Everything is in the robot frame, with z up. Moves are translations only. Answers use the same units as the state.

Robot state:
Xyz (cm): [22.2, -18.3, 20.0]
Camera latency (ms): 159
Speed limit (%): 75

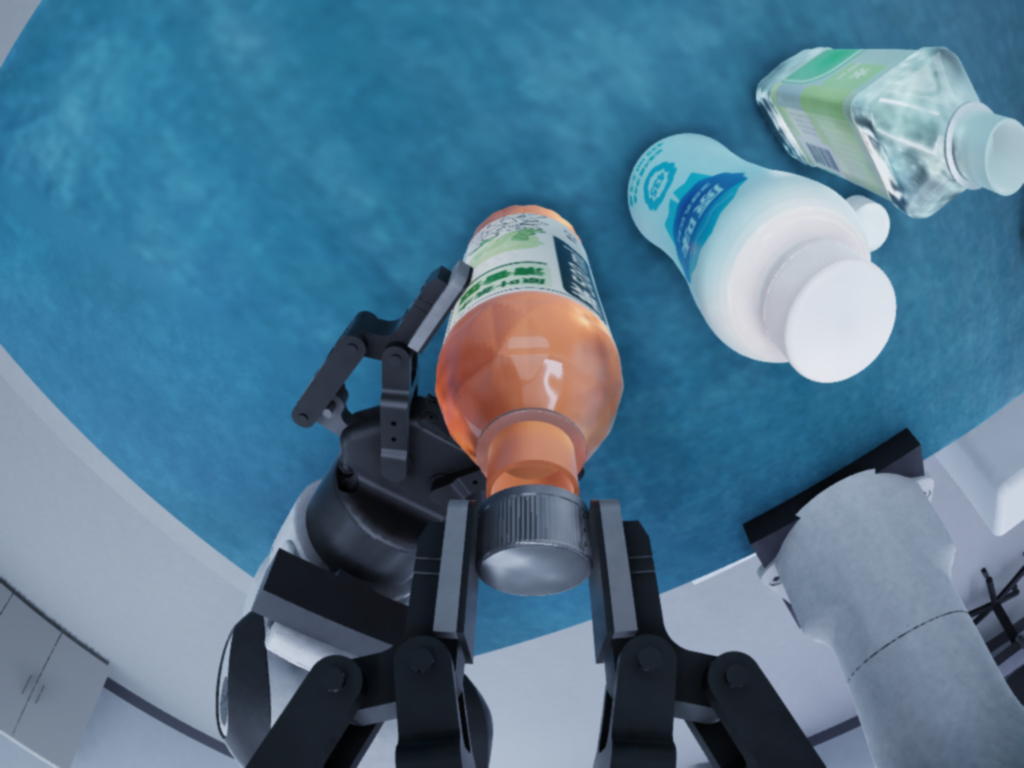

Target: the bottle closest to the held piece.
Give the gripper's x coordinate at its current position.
22.2 cm
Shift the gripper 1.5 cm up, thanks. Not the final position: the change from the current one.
[0.0, 0.0, 1.5]
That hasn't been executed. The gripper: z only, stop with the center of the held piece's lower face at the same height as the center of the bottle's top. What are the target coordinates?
[22.2, -18.3, 19.7]
